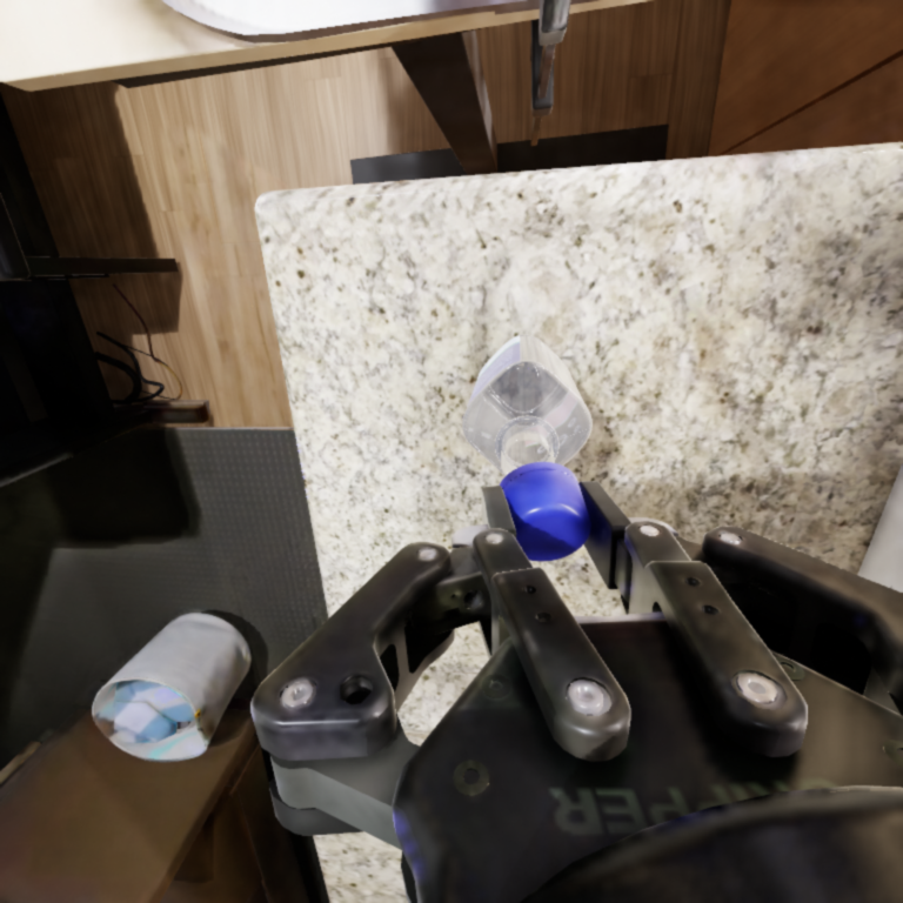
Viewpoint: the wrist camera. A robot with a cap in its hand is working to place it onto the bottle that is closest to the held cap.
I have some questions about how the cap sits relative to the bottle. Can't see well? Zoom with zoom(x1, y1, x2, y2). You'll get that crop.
zoom(430, 370, 630, 570)
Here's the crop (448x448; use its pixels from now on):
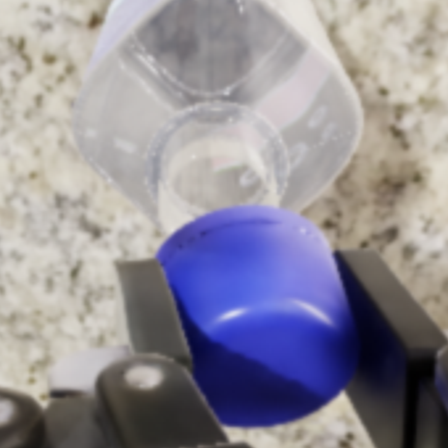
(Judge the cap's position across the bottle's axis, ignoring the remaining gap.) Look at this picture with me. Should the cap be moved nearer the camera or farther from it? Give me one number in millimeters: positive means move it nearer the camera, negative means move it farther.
-6.4 mm
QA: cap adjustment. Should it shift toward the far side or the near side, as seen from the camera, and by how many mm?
Far side, 6.4 mm
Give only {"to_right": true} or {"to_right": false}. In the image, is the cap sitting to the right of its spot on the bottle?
{"to_right": true}
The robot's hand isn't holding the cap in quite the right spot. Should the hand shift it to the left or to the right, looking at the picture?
It should shift it to the left.
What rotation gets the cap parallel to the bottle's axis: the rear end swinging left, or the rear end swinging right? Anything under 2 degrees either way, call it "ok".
left
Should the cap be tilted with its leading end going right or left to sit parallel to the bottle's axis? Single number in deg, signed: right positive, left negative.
7
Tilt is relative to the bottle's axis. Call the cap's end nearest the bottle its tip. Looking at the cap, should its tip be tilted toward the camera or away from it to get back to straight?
away
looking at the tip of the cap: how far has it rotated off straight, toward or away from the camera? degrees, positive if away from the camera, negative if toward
-19°
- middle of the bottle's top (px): (217, 206)
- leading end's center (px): (239, 272)
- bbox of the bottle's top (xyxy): [157, 149, 279, 260]
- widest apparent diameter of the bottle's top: 123 px
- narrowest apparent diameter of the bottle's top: 110 px
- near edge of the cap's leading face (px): (239, 204)
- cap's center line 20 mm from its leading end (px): (262, 365)
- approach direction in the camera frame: [0.14, -0.37, 0.92]
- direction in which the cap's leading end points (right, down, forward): [-0.03, -0.64, 0.77]
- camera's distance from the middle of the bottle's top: 21.5 cm
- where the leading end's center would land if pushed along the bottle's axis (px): (231, 176)
